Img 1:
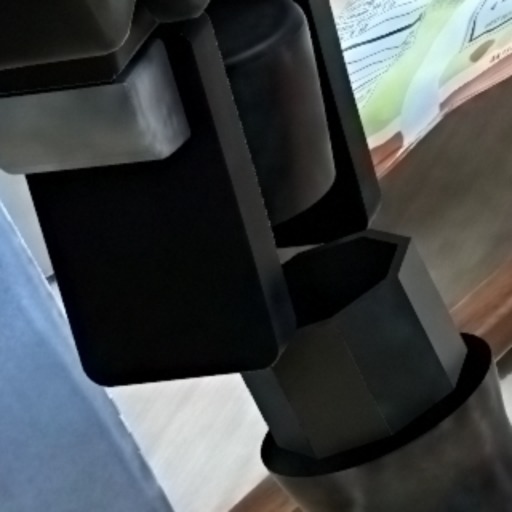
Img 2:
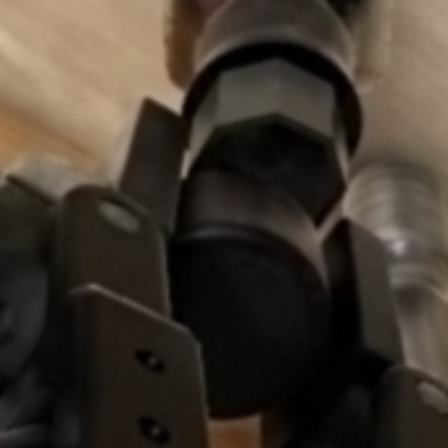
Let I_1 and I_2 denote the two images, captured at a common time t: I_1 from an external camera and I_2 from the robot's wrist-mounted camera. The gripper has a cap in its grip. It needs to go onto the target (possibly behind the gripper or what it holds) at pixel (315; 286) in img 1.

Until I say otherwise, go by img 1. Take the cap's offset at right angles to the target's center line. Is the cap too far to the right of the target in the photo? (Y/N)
N

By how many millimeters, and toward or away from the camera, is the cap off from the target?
5.3 mm away from the camera.

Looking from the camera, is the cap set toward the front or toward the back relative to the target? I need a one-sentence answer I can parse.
It is set toward the back.

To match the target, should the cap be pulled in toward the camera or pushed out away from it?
Pulled in

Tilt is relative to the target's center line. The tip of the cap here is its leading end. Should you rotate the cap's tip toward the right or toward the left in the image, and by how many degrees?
Toward the right, 13°

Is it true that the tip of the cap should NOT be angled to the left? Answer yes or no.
yes

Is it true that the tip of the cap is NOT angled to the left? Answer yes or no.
no
